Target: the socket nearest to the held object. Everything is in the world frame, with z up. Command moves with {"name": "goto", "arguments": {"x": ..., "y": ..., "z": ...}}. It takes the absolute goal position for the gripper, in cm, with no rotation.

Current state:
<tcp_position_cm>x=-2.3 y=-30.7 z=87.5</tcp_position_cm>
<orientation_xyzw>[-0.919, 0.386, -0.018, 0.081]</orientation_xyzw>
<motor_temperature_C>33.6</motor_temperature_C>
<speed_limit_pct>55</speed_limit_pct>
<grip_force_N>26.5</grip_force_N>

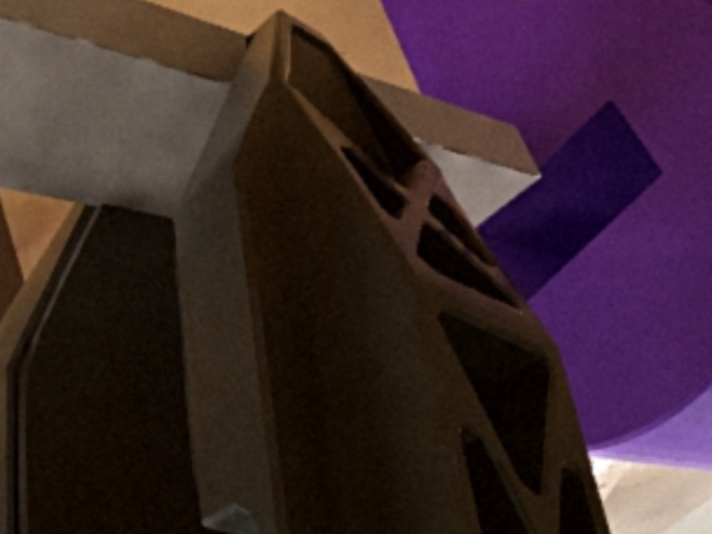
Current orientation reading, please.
[-0.919, 0.386, -0.018, 0.081]
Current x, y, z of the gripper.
x=-2.3 y=-30.7 z=87.5
